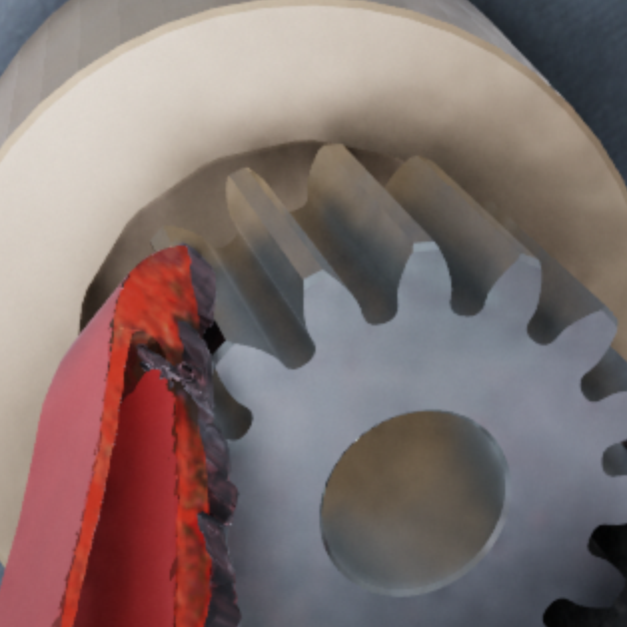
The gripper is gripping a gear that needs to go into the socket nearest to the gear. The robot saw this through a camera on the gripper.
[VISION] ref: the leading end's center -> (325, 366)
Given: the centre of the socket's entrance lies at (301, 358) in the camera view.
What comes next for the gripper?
Swing the gear's back end 8° left and 3° closer to the camera, pivoting on its leading end. Move the gear 2.0 mm left and 3.0 mm farther from the camera. Then guide it straight in.
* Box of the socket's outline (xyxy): [75, 140, 521, 562]
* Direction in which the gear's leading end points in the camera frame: [-0.26, -0.21, 0.94]
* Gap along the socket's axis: 10.0 mm
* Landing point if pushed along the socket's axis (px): (312, 323)
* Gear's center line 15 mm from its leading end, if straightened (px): (348, 441)
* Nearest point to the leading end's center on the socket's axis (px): (313, 402)
